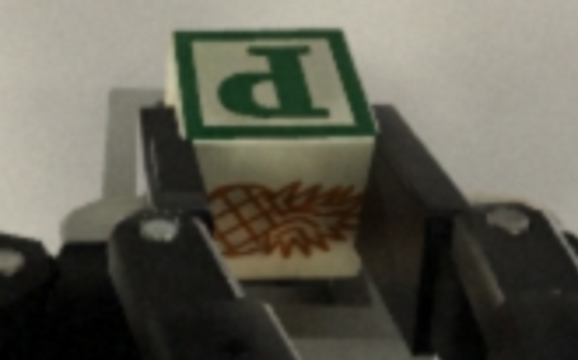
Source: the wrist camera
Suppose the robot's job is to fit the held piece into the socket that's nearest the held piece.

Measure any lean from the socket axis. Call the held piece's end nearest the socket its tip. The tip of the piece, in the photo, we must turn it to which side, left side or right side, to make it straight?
right

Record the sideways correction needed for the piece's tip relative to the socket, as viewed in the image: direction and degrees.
Right, 2°

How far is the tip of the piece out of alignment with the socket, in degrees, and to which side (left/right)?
2 degrees, left

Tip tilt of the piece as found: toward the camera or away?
As found, the tip is tilted 15° away from the camera.

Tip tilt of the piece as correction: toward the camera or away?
As correction, the tip should be tilted 15° toward the camera.
